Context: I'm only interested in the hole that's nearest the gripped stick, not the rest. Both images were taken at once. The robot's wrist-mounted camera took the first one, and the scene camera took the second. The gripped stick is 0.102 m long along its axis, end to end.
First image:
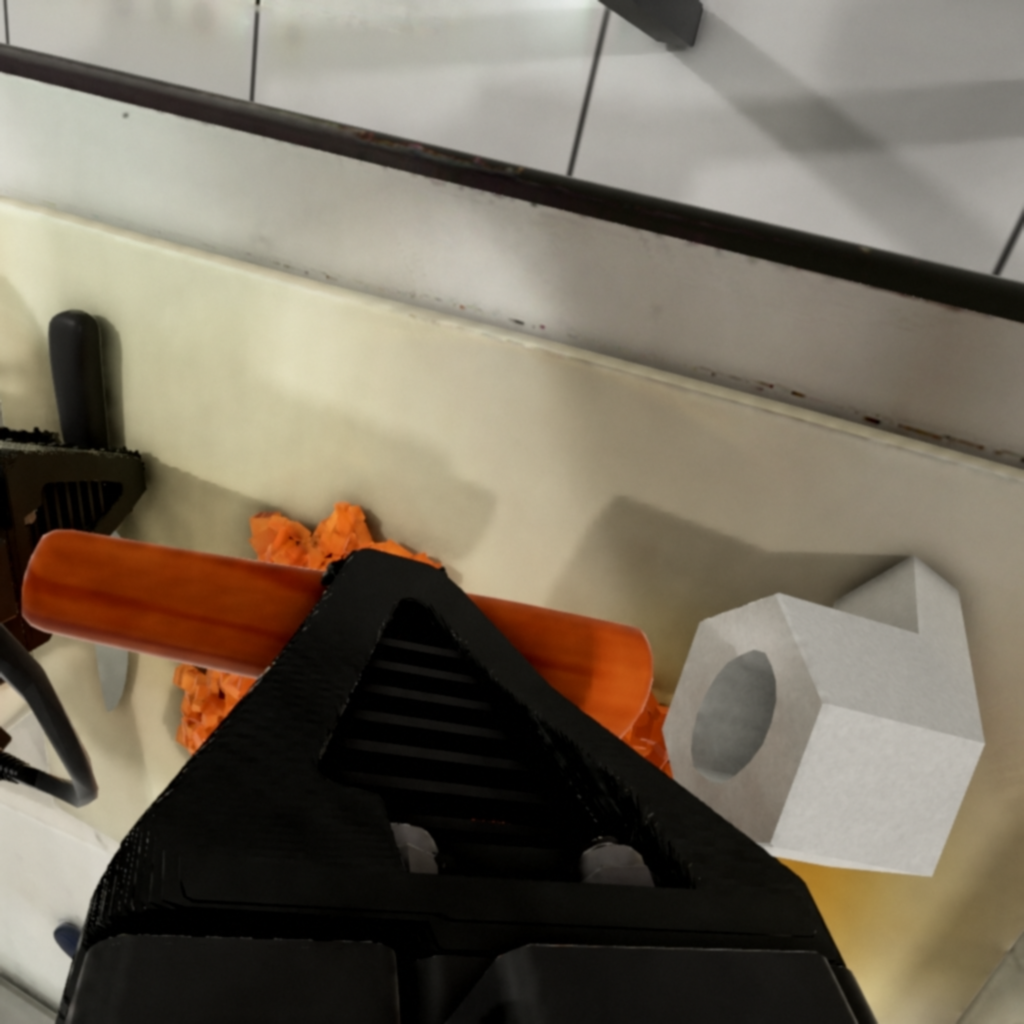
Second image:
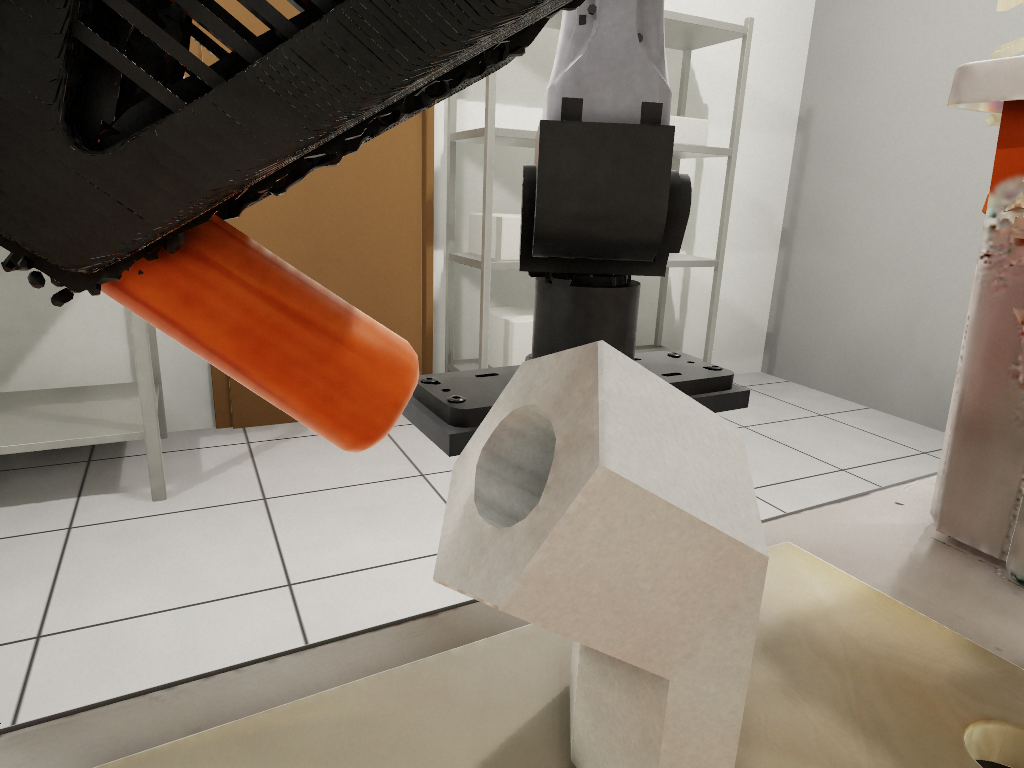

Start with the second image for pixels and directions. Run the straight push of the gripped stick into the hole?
No. Swing the gripped stick's rear end 6 degrees toward the bottom of the picture, pivoting on its leading end. Then slide it straight in.
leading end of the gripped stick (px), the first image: [624, 693]
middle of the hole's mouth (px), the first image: [730, 718]
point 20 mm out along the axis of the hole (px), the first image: [641, 697]
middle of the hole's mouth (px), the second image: [512, 464]
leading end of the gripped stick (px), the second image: [394, 408]
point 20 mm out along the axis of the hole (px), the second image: [413, 413]
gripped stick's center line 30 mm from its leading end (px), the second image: [225, 296]
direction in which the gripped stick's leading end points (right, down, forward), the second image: [0.76, 0.55, 0.34]
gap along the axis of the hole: 2.3 cm
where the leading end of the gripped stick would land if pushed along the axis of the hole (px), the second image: [511, 467]
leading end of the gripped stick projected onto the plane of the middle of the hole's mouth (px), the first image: [728, 717]
